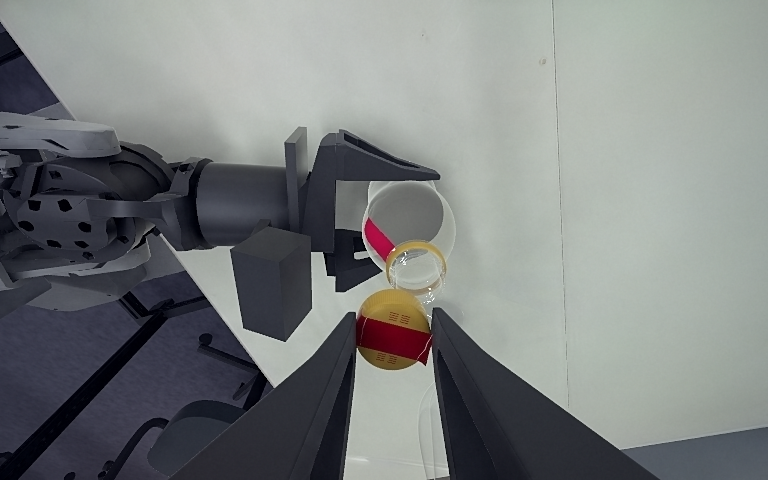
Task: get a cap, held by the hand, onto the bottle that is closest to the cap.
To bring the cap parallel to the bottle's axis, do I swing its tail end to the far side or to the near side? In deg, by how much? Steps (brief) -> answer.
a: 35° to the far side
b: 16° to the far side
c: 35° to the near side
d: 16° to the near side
Leading end at (391, 321)
10 mm back along its center line: (392, 334)
If it were straight, that would be at (392, 340)
The difference has a component of 5.0 px to the near side
At about 1.88 px/mm, that's 5.0 / 1.88 = 2.7 mm
Its tail end leans asin(2.7 / 10) = 16° that way, so its leading end points to the far side
Answer: b

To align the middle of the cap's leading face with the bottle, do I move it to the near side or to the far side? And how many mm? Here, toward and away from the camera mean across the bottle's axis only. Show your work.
Leading end at (391, 321), bottle at (419, 285)
Gap along the axis ≈ 19.8 mm
Pushed straight on, it lands at (390, 292)
Its miss has a component of 3.8 px to the far side
Scale that way ≈ 1.68 px/mm
Offset = 3.8 / 1.68 = 2.3 mm
Answer: Near side, 2.3 mm
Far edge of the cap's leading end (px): (395, 353)
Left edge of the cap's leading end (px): (357, 325)
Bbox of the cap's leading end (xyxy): [356, 288, 427, 353]
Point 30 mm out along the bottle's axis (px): (427, 333)
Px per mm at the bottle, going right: 2.1
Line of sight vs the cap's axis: 28°
